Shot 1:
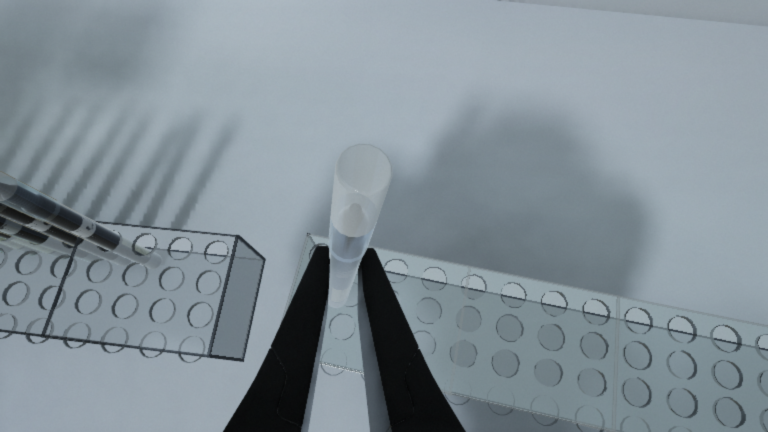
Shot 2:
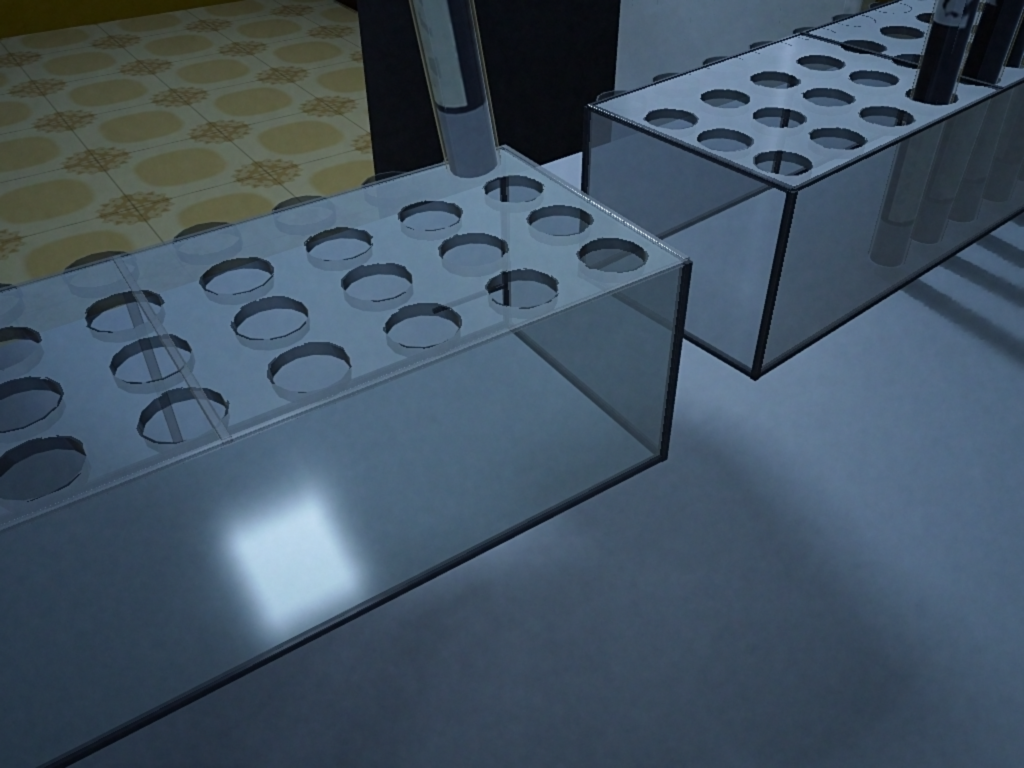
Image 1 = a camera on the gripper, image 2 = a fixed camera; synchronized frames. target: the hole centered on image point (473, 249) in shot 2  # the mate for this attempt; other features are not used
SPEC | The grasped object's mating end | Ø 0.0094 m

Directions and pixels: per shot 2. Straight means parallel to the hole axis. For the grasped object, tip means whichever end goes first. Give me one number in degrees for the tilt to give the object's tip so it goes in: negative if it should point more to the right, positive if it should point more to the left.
+8.4°
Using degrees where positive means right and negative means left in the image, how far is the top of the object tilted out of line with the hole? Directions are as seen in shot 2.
-8.4°
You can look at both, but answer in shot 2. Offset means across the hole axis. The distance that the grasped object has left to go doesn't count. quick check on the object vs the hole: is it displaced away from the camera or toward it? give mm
away from the camera, 5.8 mm
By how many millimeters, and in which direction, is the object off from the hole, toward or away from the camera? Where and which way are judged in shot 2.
5.8 mm away from the camera
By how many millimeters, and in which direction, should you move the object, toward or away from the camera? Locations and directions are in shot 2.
5.8 mm toward the camera
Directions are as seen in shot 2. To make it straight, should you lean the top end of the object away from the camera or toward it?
away
